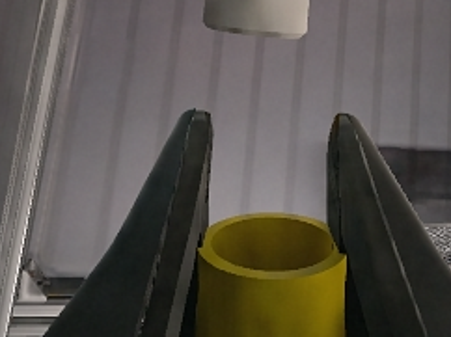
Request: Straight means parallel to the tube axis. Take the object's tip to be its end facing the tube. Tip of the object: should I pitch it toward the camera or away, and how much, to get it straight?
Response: Toward, 2°
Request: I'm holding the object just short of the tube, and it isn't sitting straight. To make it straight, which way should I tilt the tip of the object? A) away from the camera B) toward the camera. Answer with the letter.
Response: B
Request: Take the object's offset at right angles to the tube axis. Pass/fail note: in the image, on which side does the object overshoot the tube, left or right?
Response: Right
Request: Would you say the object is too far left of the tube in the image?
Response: No
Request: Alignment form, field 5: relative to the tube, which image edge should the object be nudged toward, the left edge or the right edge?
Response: Left edge
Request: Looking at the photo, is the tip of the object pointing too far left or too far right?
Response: It's pointing too far left.
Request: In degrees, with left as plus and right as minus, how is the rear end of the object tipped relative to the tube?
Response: -6°
